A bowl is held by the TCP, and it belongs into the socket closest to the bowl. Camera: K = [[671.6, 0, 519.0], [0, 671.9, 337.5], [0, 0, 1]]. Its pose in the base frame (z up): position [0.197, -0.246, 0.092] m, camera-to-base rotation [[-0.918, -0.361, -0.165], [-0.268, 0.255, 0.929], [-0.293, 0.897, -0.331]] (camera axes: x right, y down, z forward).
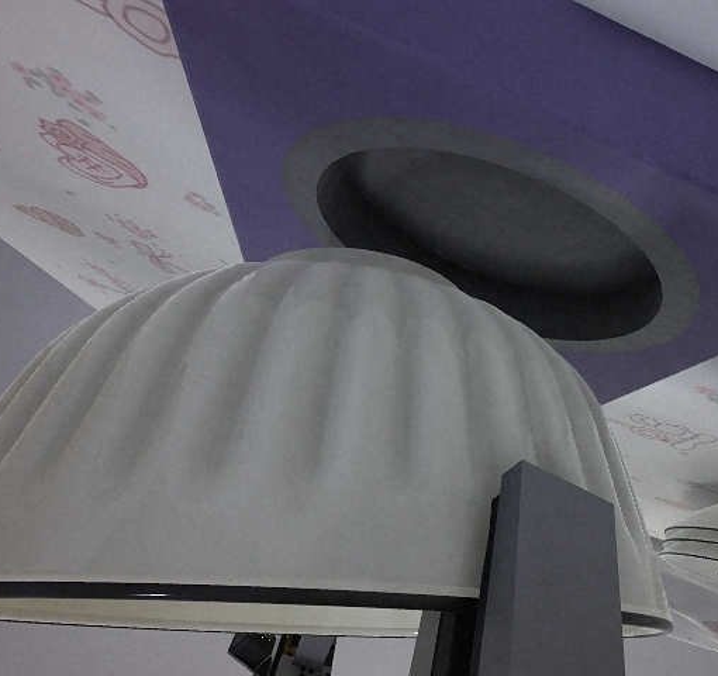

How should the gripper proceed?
Tilt the bowl's back end 13.7 degrees left and 9.6 degrees away from the camera, pivoting on its leading end. Shift the bowl 23 mm right and 11 mm away from the camera. Then push it straight in.
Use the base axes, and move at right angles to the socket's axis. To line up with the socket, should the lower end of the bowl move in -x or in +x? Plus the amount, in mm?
23 mm -x
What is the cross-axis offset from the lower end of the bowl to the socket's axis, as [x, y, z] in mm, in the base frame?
[-22.9, 10.7, 0.0]
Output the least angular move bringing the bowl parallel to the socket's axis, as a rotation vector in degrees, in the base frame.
[-10, 14, 0]
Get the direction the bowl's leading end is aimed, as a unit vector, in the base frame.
[0.23, 0.17, -0.96]
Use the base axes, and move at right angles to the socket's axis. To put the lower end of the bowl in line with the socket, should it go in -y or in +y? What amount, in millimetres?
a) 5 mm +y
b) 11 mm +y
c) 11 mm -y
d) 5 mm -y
b
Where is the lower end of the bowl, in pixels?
(361, 307)
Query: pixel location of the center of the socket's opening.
(486, 263)
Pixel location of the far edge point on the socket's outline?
(457, 315)
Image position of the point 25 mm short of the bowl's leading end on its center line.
(346, 419)
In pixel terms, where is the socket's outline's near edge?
(536, 178)
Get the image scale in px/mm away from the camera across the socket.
1.7
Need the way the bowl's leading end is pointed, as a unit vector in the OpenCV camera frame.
[0.02, -0.90, 0.43]
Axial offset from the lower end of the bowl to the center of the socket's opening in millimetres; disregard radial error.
25 mm
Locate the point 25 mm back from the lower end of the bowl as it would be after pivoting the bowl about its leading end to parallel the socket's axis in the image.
(315, 417)
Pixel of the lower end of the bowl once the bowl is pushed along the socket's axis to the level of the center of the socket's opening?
(403, 207)
